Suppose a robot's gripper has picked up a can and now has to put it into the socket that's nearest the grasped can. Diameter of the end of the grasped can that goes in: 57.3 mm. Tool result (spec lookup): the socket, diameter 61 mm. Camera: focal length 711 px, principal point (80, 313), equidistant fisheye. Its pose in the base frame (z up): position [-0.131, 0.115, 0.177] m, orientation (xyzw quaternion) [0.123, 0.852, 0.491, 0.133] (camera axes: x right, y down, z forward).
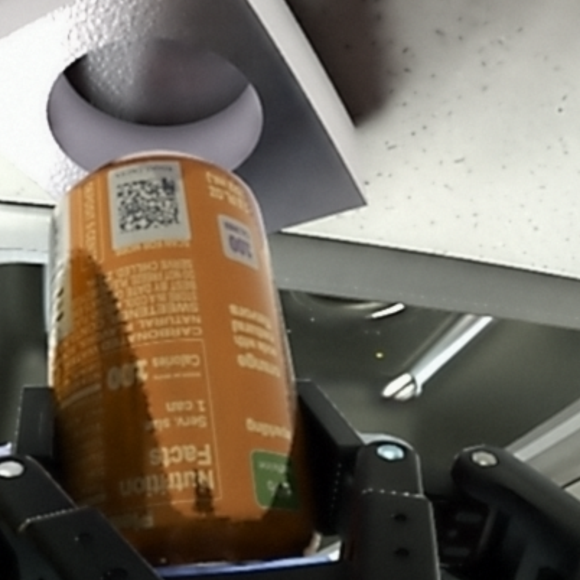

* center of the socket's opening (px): (153, 122)
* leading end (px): (152, 208)
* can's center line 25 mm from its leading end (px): (160, 283)
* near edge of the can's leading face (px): (155, 147)
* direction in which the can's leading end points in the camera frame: [-0.03, -0.85, 0.53]
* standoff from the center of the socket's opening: 21.5 mm
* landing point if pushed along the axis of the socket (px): (155, 150)
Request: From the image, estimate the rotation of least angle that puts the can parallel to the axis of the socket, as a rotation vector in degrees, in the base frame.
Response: [0, 8, 0]
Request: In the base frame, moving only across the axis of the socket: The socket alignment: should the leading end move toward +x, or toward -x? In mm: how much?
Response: -x, 2.5 mm
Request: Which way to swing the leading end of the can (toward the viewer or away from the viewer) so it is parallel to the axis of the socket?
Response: toward
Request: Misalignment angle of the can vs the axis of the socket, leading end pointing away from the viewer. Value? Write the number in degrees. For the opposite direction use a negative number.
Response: +2.4
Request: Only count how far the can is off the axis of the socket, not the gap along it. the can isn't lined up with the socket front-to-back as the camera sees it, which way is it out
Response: back, away from the camera
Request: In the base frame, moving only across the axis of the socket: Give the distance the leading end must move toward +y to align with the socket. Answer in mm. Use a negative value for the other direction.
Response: -11.7
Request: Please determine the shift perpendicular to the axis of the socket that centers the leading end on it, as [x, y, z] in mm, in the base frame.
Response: [-2.5, -11.7, 0.0]
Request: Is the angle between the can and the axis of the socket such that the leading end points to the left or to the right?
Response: left
